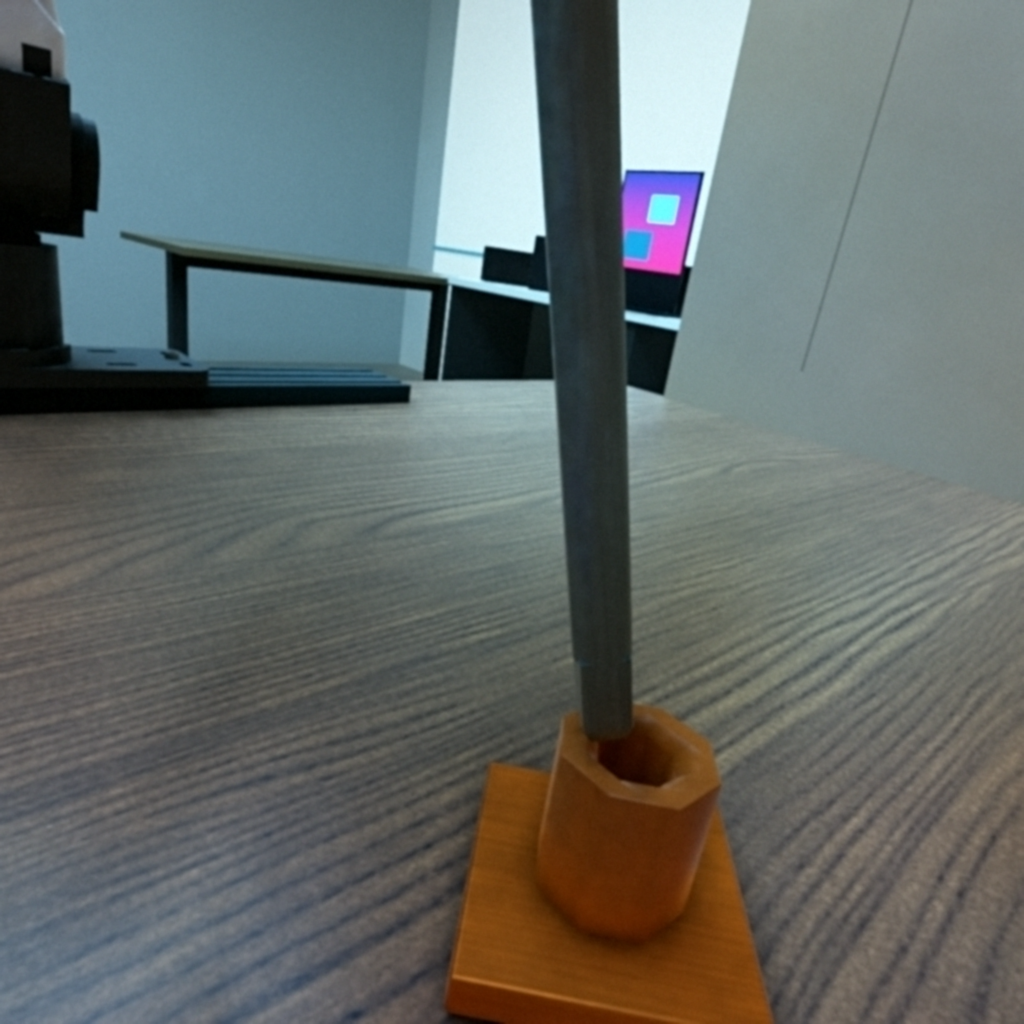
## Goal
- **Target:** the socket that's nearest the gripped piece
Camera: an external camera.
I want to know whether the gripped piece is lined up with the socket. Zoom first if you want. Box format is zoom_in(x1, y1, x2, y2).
zoom_in(460, 560, 820, 920)
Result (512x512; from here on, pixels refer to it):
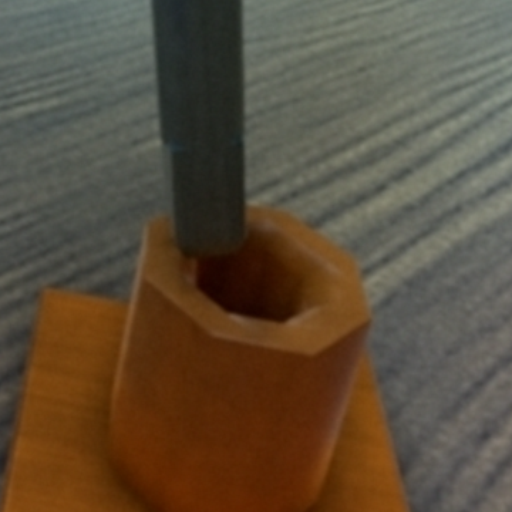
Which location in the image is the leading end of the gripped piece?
(205, 239)
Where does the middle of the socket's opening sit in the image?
(254, 267)
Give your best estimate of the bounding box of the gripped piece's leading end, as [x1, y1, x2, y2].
[170, 216, 242, 264]
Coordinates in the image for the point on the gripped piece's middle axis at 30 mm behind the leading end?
(196, 11)
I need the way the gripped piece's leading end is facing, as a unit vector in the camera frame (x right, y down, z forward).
[0.09, 0.91, 0.40]
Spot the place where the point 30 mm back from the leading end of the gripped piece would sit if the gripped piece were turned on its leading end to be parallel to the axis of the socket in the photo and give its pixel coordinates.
(258, 5)
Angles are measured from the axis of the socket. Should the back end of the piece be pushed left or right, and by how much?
Right, 11°
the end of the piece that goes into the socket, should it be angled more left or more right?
left
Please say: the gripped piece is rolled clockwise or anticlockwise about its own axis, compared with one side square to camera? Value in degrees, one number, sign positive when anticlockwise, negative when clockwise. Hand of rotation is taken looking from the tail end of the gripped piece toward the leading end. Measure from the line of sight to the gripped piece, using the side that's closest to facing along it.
10
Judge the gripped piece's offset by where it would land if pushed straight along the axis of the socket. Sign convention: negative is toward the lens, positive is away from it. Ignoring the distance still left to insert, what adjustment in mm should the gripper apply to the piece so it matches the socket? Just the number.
2.5
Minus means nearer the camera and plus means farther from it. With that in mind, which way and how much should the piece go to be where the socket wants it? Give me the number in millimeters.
+2.5 mm
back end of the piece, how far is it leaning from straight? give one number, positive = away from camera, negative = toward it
-8°
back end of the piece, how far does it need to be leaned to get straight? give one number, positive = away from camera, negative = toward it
+8°
